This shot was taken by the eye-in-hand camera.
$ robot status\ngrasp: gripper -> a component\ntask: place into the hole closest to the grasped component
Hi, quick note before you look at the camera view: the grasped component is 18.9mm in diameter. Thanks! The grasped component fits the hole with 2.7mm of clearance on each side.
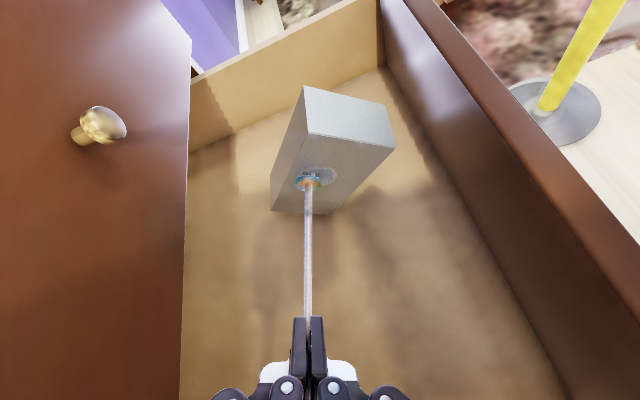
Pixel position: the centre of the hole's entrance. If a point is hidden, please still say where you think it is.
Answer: (316, 177)

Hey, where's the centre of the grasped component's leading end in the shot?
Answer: (308, 182)

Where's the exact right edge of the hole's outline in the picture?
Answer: (334, 175)

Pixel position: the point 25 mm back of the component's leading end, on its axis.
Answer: (308, 215)

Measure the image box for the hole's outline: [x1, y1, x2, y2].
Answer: [299, 167, 334, 186]

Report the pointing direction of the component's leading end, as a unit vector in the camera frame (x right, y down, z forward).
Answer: [-0.01, -0.88, 0.47]

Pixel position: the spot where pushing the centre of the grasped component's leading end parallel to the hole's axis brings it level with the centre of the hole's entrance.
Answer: (308, 178)

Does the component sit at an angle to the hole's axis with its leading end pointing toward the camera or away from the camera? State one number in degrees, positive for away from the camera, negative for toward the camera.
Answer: +2

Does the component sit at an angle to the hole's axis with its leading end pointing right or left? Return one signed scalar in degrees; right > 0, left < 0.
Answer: +5

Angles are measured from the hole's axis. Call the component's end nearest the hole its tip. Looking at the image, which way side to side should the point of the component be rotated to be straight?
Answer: Left
